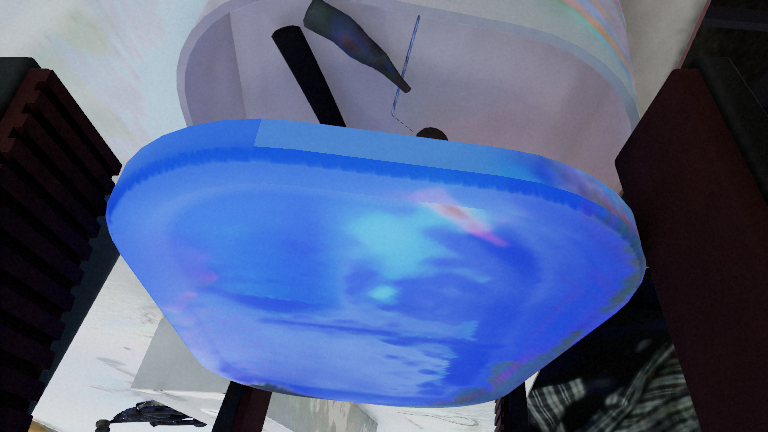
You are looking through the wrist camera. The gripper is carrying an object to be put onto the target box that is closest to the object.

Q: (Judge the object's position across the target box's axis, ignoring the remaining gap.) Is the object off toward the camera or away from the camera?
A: away from the camera

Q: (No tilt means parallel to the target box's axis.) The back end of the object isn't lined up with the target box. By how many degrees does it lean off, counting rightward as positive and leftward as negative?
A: +5°
